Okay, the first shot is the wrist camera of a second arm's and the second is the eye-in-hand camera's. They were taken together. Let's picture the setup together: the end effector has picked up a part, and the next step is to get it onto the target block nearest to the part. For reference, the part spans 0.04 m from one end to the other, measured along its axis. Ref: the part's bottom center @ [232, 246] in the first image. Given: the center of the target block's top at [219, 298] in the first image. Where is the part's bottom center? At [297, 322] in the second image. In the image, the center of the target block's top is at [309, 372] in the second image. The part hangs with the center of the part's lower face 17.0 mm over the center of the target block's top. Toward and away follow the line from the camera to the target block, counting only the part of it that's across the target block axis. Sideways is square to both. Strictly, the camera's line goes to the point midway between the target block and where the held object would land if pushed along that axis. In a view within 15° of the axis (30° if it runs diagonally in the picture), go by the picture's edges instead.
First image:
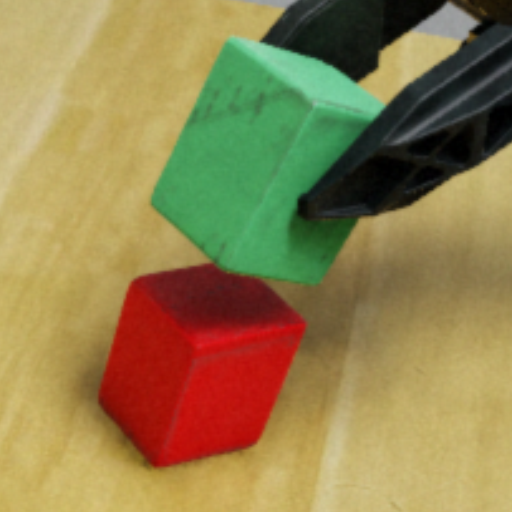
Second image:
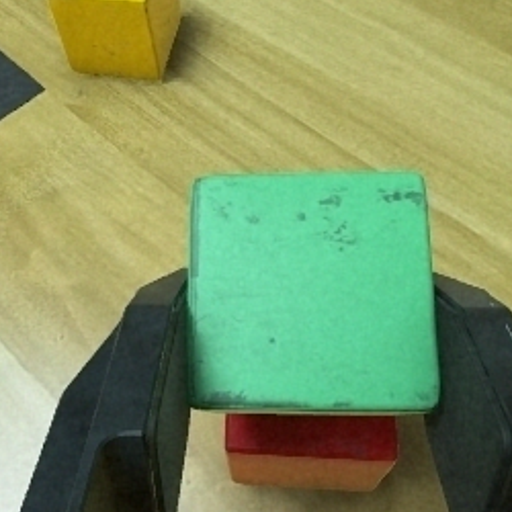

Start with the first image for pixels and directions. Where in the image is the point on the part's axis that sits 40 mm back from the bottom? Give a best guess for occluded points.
[321, 80]
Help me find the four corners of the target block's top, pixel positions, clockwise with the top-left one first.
[129, 275], [238, 254], [311, 321], [198, 345]
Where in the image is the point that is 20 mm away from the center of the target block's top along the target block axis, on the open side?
[244, 225]
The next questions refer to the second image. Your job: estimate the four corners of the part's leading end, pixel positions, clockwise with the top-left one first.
[209, 238], [383, 235], [393, 415], [207, 413]
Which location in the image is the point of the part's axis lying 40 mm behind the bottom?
[308, 284]
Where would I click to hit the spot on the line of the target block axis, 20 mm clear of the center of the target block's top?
[315, 339]
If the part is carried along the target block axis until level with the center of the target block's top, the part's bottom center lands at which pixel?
[294, 351]
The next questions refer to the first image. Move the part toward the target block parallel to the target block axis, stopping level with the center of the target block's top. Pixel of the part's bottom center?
[210, 307]
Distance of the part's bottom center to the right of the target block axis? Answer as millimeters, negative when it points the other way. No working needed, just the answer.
-1
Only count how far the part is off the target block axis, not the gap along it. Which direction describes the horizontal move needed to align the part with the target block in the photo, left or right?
Right
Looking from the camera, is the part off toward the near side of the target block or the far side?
Near side
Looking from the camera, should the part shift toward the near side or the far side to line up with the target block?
Far side
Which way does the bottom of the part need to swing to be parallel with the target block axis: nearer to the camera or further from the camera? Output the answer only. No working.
Further
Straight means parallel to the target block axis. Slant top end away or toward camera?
toward
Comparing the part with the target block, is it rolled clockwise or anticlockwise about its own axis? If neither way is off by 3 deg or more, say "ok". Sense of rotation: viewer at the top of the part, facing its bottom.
ok
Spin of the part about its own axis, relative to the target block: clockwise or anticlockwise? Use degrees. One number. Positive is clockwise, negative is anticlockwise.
-2
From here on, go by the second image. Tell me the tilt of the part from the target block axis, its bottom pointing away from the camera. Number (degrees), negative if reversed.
15
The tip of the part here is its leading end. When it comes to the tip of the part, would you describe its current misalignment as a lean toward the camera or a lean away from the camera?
Away
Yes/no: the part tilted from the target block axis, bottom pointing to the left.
Yes
